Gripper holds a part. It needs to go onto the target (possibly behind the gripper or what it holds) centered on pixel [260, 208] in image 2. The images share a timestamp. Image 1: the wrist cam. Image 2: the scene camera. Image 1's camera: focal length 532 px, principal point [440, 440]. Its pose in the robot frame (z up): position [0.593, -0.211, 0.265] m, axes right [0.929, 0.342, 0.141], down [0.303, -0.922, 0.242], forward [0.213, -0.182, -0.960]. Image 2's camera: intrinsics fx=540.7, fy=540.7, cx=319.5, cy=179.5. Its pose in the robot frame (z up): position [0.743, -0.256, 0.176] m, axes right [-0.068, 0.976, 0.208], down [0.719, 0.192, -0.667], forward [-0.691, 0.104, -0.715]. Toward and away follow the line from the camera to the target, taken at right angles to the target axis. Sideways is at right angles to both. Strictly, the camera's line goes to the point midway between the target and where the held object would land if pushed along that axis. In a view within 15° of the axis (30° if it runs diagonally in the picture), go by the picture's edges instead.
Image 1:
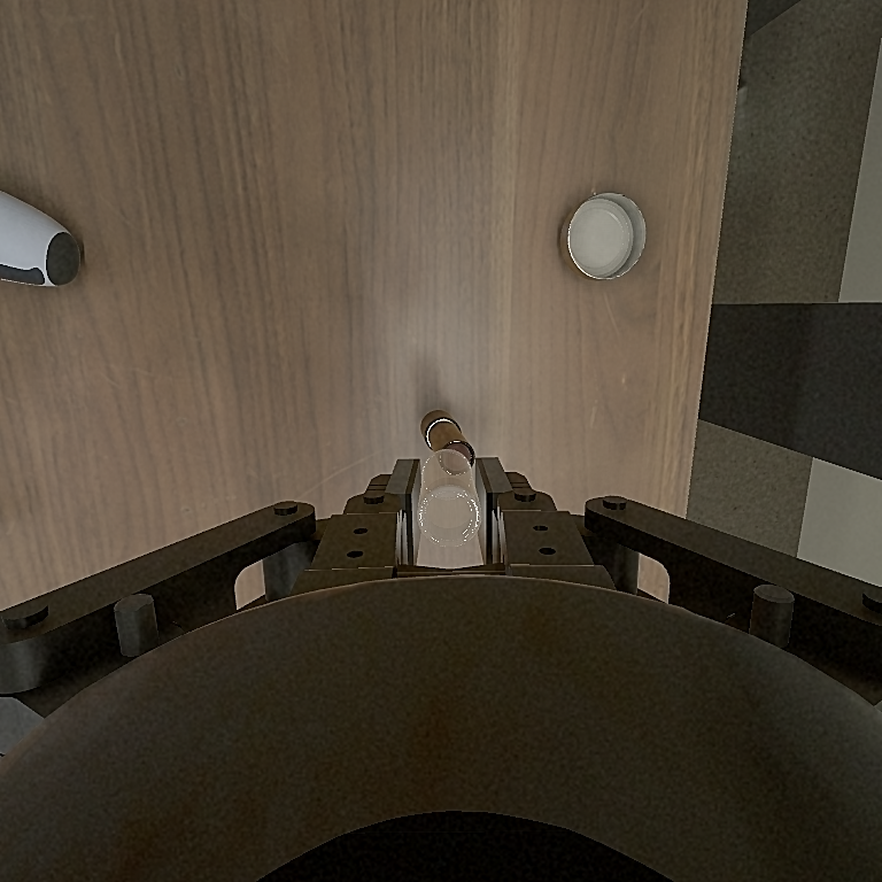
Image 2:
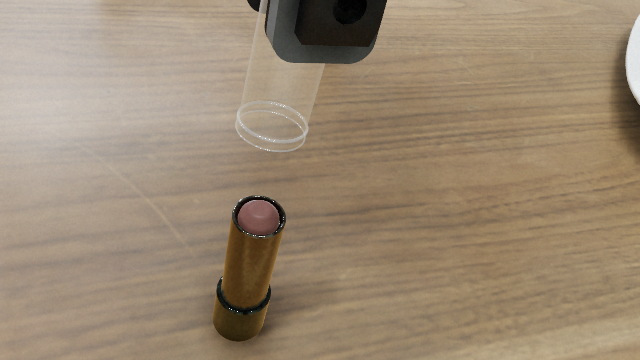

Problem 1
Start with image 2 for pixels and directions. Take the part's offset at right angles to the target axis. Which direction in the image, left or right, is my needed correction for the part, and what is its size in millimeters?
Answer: Right, 1 mm
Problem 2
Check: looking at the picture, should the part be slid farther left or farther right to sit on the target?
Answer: Farther right
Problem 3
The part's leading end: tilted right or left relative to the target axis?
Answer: Left
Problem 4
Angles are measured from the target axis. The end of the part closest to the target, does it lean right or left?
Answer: It leans left.
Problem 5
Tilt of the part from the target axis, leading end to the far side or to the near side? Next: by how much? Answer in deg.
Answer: Near side, 9°
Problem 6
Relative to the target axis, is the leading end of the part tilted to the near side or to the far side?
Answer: Near side
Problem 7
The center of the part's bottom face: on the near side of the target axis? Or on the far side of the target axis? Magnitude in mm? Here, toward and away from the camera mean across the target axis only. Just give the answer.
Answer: Far side, 8 mm
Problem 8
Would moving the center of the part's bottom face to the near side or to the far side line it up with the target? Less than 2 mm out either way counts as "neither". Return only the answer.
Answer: Near side
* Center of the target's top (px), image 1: [458, 460]
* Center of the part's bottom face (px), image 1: [446, 473]
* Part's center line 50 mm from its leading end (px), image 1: [449, 514]
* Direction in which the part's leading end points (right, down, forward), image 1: [0.00, -0.16, 0.99]
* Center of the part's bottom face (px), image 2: [270, 130]
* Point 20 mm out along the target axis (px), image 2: [271, 156]
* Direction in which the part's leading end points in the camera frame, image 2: [-0.25, 0.77, 0.59]
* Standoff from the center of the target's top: 21 mm
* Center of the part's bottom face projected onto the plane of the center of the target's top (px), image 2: [259, 186]
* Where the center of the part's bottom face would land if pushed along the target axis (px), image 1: [438, 457]
